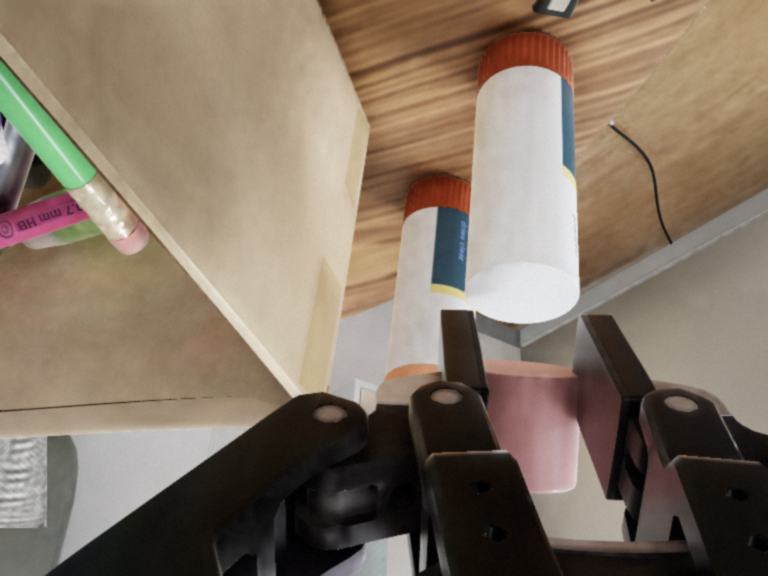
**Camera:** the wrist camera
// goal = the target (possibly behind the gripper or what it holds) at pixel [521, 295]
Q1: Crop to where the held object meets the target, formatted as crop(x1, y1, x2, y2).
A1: crop(370, 160, 750, 540)
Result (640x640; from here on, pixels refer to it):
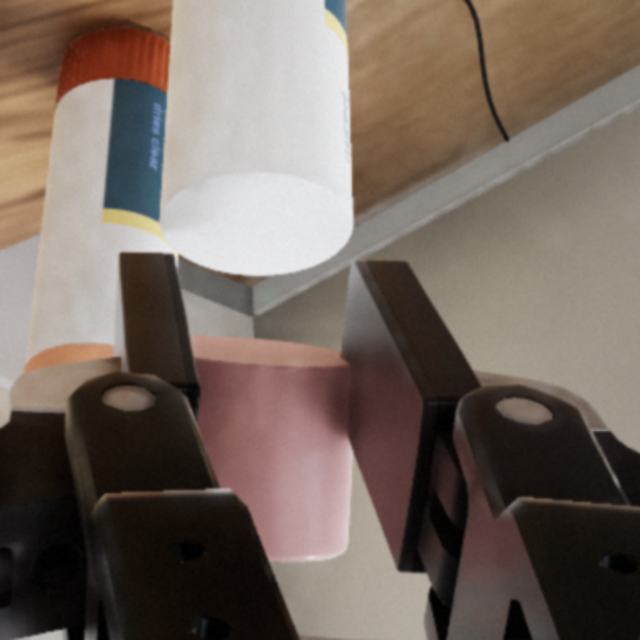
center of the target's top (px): (254, 227)
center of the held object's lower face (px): (250, 350)
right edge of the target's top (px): (353, 229)
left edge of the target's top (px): (158, 225)
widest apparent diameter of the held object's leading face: 215 px
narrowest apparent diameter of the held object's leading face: 26 px
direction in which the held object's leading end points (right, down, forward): [0.06, -1.00, -0.04]
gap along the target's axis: 20.9 mm
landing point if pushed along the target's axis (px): (253, 216)
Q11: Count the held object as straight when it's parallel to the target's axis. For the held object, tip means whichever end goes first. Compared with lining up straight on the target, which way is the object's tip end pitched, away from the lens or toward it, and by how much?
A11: Toward the lens, 34.8°
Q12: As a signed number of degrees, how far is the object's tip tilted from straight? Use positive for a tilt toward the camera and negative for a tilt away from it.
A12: +34.8°
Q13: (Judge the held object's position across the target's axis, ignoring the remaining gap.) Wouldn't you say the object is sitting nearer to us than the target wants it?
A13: Yes
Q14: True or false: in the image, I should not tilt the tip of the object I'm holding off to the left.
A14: False
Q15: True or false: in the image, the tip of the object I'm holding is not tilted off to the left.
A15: True
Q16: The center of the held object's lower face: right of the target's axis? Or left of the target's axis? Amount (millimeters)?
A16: 0.3 mm left
